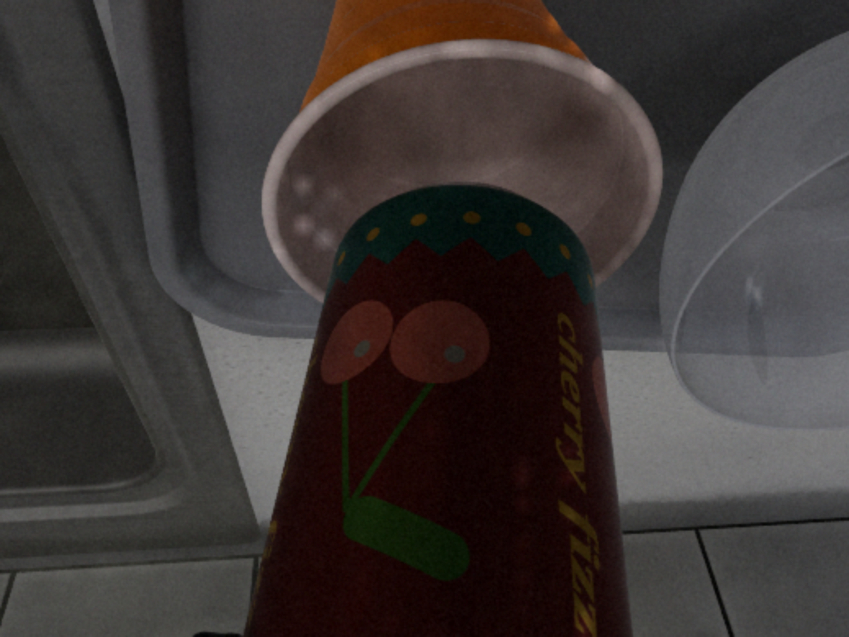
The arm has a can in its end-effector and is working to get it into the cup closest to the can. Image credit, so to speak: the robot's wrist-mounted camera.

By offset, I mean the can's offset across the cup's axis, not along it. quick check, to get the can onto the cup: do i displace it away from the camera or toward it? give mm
toward the camera, 4.3 mm

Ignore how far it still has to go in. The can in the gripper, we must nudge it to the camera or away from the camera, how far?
To the camera, 4.3 mm.

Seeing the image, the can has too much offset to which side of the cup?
The left

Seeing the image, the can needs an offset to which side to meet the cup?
The right

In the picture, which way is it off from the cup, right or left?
left

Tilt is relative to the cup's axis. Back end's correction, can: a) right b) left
a

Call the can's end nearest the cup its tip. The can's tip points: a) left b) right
b

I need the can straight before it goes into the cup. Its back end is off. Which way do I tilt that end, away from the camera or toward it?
Away from the camera.

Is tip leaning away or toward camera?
away

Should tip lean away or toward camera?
toward
